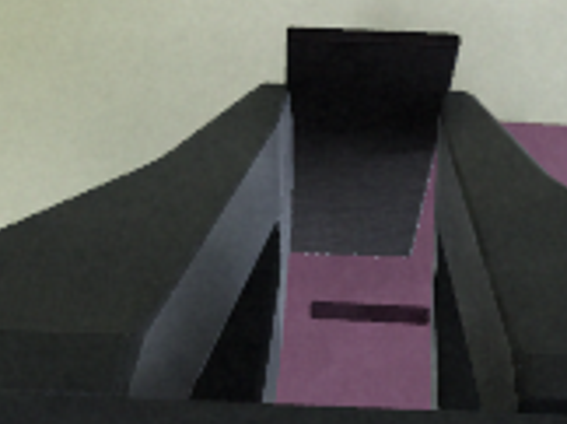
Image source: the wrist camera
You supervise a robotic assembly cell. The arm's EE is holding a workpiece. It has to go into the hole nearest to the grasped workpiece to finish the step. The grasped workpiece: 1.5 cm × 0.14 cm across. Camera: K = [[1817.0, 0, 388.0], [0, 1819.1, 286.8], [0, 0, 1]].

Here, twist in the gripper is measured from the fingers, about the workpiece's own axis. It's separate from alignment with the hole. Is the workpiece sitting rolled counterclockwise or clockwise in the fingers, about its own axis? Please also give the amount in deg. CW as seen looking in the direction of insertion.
counterclockwise, 1 degree
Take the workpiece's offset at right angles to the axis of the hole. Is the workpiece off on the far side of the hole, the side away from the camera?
No
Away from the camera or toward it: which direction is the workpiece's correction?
Away from the camera.
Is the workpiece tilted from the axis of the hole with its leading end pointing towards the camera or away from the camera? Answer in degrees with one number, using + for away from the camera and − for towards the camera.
0
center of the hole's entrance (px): (370, 312)
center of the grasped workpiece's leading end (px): (347, 250)
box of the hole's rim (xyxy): [308, 301, 431, 324]
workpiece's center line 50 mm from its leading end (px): (369, 73)
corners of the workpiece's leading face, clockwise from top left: (282, 242), (411, 247), (411, 258), (282, 253)
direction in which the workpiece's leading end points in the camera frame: [-0.06, 0.30, 0.95]
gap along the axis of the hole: 30 mm
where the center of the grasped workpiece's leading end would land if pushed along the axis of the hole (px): (341, 323)
